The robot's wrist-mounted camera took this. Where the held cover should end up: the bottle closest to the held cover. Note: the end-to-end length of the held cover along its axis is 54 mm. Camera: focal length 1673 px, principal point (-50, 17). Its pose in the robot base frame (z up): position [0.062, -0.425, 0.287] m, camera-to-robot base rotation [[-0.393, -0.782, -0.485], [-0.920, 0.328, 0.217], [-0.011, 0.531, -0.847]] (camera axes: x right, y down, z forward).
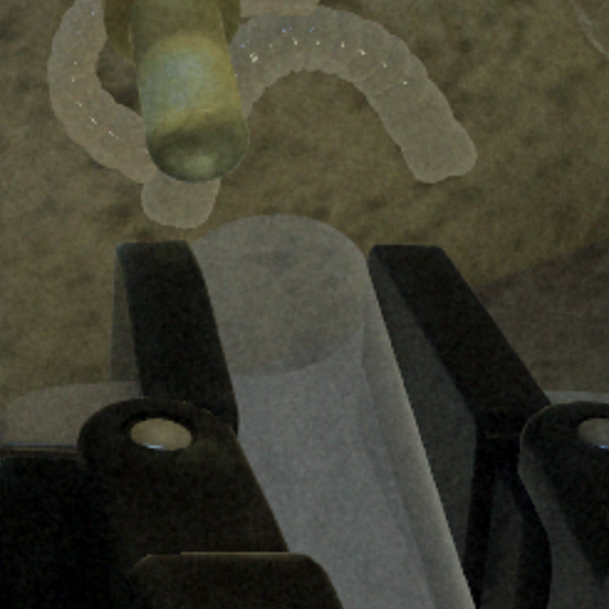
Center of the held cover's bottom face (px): (265, 297)
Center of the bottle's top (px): (199, 147)
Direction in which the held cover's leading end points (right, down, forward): [0.01, -0.50, 0.87]
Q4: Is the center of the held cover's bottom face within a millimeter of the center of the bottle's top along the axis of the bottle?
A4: No
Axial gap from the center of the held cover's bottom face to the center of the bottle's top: 31.4 mm
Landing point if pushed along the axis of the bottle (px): (225, 117)
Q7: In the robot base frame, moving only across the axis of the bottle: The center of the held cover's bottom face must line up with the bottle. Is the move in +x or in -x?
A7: -x
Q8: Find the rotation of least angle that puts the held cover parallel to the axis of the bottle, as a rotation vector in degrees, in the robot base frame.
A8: [-1, -2, 0]
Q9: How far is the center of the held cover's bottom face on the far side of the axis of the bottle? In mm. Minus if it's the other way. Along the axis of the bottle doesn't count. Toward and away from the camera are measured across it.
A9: -3.6
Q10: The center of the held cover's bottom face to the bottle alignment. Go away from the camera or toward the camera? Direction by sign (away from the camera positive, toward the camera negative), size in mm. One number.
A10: +3.6
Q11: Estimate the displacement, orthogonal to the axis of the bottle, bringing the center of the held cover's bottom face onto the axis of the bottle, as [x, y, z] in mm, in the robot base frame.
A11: [-3.0, 4.3, 0.0]
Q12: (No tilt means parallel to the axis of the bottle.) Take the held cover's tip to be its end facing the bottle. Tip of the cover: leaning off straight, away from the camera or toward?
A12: Away
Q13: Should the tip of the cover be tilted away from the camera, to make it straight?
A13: No
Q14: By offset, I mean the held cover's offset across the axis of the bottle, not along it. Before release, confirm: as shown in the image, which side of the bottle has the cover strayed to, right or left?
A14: Right
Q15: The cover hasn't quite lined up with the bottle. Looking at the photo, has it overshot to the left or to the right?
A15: It has overshot to the right.
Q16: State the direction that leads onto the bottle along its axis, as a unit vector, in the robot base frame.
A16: [0.00, 0.00, -1.00]
